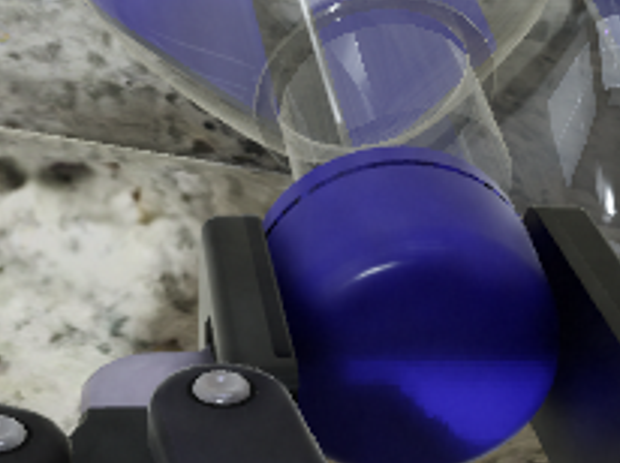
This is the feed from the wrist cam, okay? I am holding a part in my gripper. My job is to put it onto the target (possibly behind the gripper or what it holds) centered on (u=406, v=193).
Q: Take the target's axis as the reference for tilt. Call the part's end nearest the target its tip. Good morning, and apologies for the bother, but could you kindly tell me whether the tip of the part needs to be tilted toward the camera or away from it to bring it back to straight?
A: Toward
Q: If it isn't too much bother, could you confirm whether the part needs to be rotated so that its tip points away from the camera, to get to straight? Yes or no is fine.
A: No
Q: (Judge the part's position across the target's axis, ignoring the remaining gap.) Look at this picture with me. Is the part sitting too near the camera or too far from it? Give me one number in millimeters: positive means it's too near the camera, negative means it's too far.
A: +6 mm
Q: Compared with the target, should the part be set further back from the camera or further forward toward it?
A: Further back
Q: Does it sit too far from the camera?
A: No.
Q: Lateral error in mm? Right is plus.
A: -5 mm
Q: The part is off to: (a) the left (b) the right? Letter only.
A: a
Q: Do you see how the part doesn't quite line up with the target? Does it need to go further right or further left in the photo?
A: It needs to go further right.
